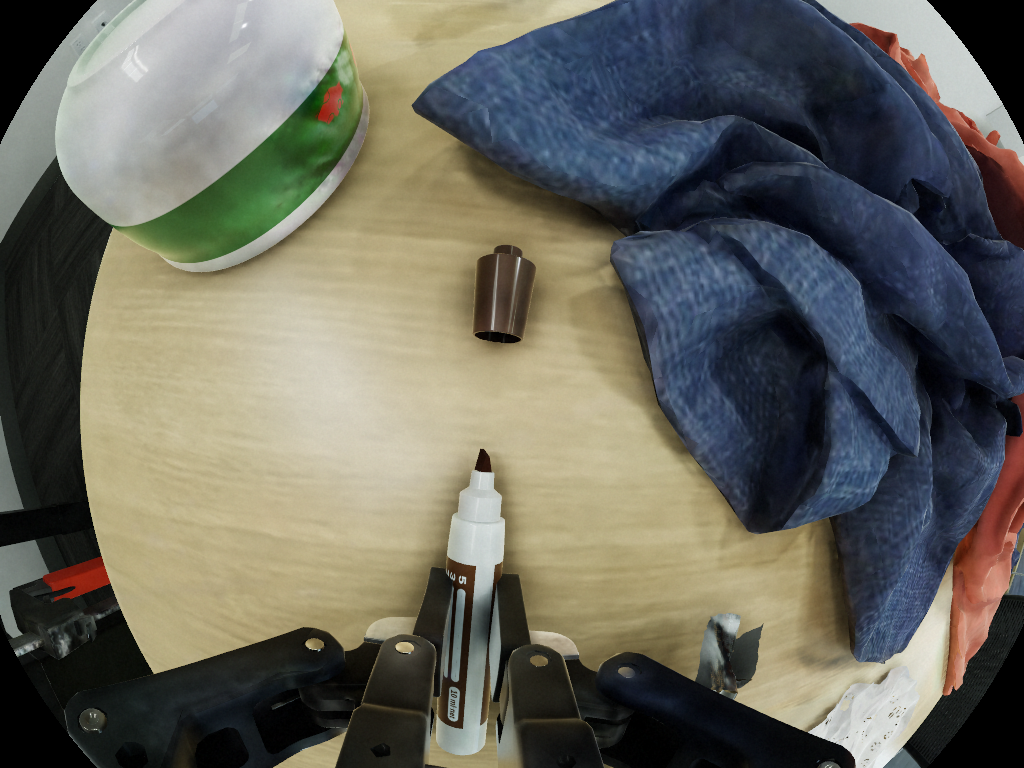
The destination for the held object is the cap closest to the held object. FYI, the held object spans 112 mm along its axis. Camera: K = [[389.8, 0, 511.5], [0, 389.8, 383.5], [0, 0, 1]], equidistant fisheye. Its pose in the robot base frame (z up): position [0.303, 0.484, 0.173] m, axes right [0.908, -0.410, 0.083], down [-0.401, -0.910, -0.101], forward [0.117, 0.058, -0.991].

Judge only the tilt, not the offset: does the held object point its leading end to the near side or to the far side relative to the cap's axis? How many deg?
0.8° to the far side

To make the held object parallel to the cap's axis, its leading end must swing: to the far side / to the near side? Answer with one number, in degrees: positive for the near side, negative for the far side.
0.8

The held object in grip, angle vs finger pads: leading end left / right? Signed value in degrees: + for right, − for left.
-0.8

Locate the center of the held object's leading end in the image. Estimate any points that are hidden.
(484, 449)

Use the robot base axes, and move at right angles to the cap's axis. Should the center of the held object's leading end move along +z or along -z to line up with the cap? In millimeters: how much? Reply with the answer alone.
2.0 mm +z

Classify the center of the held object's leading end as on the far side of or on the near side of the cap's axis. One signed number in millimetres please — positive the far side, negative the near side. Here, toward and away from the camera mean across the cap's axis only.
2.0

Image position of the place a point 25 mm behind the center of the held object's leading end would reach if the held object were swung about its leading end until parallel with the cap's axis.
(476, 530)

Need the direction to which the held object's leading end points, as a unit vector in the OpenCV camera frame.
[0.10, -0.99, 0.12]

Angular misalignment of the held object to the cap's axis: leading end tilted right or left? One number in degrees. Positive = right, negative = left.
-0.5

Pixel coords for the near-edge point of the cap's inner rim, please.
(498, 332)

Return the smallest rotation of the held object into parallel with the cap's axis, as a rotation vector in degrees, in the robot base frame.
[1, 0, 0]

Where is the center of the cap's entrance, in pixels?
(497, 337)

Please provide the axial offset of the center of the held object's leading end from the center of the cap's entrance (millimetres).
33.3

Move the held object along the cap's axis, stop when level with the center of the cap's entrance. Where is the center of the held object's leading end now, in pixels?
(497, 338)

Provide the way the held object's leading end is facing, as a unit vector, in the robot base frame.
[0.50, 0.87, -0.01]

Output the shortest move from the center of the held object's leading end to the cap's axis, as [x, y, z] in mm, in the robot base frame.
[0.1, -0.1, 2.0]

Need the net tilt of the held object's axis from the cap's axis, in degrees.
1.0
